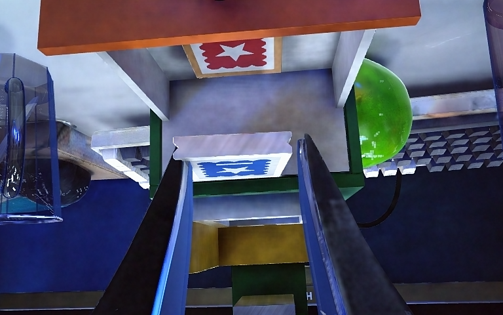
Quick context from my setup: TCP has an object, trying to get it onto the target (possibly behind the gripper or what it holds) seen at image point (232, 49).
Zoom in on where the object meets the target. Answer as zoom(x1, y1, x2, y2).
zoom(110, 0, 380, 270)
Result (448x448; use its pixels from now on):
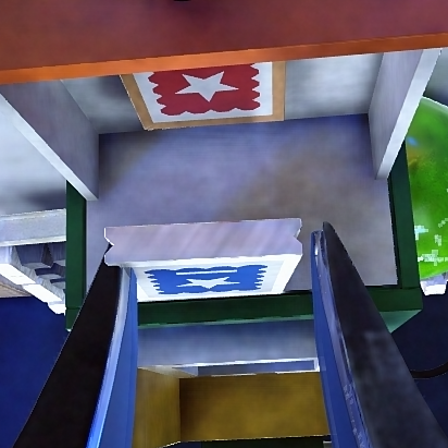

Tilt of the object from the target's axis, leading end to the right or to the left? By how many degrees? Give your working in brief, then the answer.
Leading end at (206, 249)
10 mm back along its center line: (208, 302)
If it were straight, that would be at (208, 302)
The difference has a component of 0.4 px to the right
At about 5.37 px/mm, that's 0.4 / 5.37 = 0.1 mm
Its back end leans asin(0.1 / 10) = 1° that way, so its leading end points to the left
Answer: 1° left

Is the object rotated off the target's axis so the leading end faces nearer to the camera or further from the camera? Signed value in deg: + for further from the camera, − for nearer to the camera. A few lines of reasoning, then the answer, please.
If it were straight, the object would be seen about 76° from end-on
It's seen about 78° from end-on
Its back end leans 78 - 76 = 2° further from the camera, so its leading end points nearer to the camera
Answer: -2

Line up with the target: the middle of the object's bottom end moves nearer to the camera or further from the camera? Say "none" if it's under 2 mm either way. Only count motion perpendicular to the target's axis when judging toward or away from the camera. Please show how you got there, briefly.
Leading end at (206, 249), target at (203, 81)
Gap along the axis ≈ 32.2 mm
Pushed straight on, it lands at (200, 93)
Its miss has a component of 11.4 px further from the camera
Scale that way ≈ 2.4 px/mm
Offset = 11.4 / 2.4 = 4.8 mm
Answer: nearer

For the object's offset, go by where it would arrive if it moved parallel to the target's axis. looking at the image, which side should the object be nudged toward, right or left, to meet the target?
right

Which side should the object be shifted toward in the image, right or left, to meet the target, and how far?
Right, 0.6 mm

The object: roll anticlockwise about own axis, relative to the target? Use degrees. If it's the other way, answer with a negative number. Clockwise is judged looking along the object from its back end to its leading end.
-3

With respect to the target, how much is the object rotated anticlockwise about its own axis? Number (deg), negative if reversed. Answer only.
-3

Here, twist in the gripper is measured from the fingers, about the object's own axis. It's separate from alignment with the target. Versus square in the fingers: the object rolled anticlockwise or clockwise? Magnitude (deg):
1° clockwise
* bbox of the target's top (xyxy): [95, 14, 288, 130]
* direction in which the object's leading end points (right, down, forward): [-0.05, -0.98, 0.20]
